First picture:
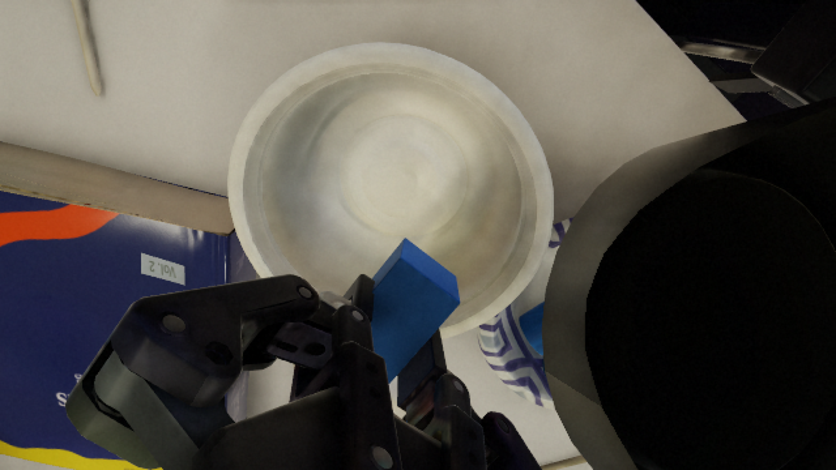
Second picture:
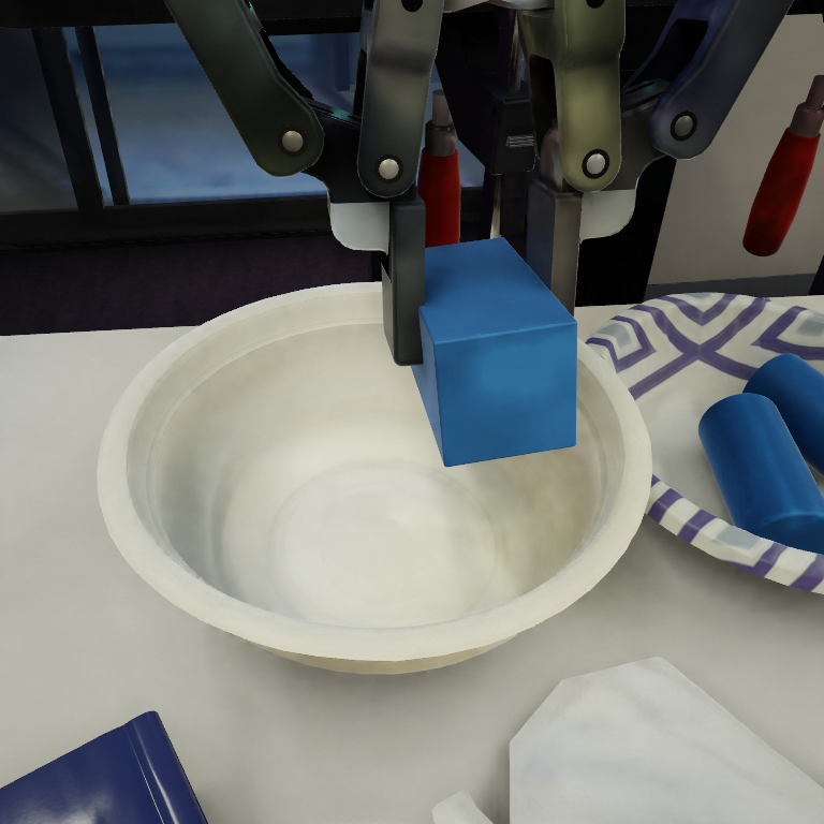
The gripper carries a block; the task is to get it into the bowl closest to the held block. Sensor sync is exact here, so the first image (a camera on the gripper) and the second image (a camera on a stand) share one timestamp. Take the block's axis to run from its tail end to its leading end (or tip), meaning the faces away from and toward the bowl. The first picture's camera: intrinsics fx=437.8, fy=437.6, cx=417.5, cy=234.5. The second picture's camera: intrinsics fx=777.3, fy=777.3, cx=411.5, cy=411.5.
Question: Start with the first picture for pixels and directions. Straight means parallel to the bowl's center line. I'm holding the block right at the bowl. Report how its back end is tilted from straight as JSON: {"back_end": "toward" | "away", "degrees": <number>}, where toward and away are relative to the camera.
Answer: {"back_end": "toward", "degrees": 13}

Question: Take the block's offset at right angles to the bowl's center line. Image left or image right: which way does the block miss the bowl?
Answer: Image right

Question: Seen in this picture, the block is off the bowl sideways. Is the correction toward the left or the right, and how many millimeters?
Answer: Toward the left, 13.0 mm

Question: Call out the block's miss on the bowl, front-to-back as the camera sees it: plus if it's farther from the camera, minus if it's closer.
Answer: +29.7 mm

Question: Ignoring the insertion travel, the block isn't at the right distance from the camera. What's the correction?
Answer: Bring it closer to the camera.

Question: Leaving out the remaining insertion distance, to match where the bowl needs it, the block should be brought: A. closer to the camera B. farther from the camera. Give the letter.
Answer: A
